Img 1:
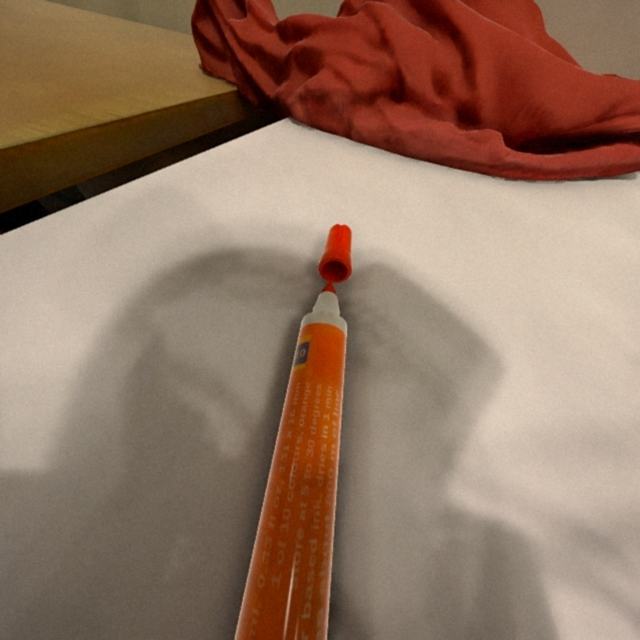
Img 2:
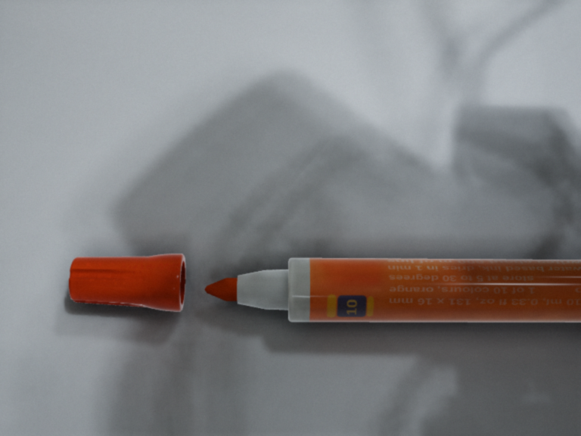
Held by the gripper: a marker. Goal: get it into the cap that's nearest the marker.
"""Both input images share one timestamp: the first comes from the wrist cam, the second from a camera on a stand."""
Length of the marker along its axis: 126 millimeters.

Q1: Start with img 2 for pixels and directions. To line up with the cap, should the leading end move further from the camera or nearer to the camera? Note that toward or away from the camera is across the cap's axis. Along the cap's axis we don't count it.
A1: Nearer
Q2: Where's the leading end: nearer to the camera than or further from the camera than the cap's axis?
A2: Further
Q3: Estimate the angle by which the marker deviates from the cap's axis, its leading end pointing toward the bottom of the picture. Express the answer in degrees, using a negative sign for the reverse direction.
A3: 1
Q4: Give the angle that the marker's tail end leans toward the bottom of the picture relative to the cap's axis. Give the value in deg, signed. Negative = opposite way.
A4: -1
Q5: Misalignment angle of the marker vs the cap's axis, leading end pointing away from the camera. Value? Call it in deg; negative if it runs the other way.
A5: 1
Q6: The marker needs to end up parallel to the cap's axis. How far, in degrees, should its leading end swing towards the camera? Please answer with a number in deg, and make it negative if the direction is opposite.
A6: 1
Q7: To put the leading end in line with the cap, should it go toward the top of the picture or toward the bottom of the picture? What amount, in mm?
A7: Up, 1.5 mm
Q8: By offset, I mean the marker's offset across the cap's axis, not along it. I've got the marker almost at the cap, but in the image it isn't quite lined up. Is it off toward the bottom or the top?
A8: bottom
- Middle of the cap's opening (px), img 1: (334, 271)
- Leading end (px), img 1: (330, 282)
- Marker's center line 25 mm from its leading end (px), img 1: (323, 332)
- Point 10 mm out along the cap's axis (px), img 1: (332, 288)
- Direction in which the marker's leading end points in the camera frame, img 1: [0.12, -0.80, 0.59]
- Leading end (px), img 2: (204, 289)
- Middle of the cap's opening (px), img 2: (182, 282)
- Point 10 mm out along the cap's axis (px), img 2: (221, 283)
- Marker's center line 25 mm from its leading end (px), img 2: (301, 289)
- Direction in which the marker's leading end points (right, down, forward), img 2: [-1.00, 0.00, 0.00]
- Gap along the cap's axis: 5.5 mm
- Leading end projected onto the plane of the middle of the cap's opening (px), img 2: (182, 288)
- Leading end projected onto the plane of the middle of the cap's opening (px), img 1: (331, 273)
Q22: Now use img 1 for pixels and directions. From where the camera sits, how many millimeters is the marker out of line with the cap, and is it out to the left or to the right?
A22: 1.1 mm, to the left
